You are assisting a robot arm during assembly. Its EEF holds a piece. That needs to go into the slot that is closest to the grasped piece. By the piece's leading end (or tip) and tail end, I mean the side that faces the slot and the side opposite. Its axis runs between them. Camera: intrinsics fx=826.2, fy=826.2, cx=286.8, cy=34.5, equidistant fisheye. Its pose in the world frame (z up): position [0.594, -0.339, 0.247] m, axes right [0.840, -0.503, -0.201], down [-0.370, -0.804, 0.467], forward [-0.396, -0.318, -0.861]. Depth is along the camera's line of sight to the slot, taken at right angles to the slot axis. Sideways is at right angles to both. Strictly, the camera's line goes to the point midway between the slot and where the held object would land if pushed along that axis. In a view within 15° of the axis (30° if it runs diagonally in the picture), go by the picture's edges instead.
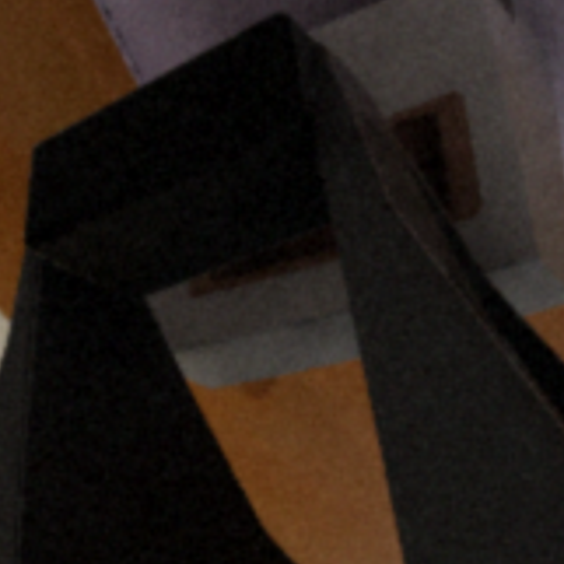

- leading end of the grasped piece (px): (248,205)
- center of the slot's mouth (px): (319,200)
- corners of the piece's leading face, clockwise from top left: (133,207), (373,93), (396,200), (133,305)
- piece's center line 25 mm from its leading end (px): (145,136)
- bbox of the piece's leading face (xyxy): [133, 93, 396, 305]
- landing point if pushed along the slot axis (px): (329,260)
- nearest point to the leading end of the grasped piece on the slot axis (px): (242,140)
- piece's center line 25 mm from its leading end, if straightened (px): (147,134)
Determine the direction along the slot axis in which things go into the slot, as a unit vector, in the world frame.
[0.00, -0.91, -0.41]
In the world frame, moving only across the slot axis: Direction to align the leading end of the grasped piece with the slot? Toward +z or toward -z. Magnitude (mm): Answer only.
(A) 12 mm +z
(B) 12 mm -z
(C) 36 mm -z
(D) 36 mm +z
B
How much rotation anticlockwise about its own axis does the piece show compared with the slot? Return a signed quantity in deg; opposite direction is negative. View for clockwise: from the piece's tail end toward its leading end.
5.3
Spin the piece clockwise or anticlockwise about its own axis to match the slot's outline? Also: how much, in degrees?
clockwise, 5.3 deg
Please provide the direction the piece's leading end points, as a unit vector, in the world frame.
[0.01, -0.91, -0.42]
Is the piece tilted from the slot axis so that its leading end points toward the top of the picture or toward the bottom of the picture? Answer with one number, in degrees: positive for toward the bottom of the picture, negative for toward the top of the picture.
-0.7
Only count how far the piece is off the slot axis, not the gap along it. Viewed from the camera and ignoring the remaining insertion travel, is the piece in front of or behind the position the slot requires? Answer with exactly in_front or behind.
in_front
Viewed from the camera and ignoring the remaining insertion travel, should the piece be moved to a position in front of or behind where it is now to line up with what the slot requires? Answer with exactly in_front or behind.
behind
